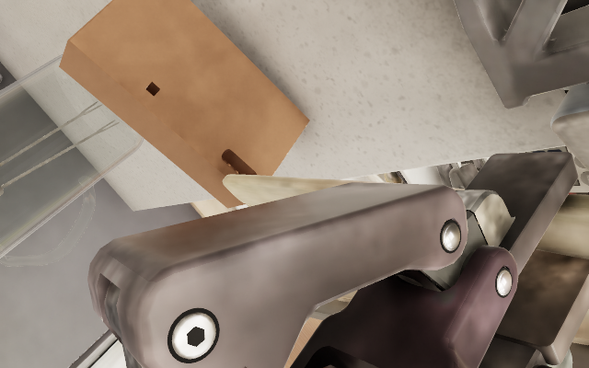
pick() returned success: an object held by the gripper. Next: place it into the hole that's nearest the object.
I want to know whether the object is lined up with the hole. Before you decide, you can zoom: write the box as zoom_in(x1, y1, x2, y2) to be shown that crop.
zoom_in(180, 110, 340, 270)
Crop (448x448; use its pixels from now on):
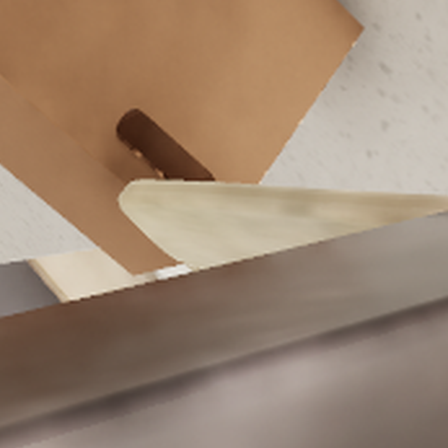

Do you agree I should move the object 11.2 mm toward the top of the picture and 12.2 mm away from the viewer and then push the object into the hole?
No. Swing the object's back end 11 degrees toward the top of the picture, pivoting on its leading end. Then make that move, and slide it straight in.

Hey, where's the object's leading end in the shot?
(147, 221)

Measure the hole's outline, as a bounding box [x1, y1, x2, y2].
[115, 108, 215, 206]

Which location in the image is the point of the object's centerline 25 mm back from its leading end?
(211, 228)

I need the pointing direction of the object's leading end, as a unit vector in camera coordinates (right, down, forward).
[-0.58, -0.04, 0.81]

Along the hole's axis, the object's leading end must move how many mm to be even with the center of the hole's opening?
6.3 mm

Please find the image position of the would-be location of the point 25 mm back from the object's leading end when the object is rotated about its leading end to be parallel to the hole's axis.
(205, 204)

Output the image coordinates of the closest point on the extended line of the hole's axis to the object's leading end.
(180, 152)

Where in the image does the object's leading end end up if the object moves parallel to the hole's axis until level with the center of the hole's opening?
(134, 225)

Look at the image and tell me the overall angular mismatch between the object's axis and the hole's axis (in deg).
11
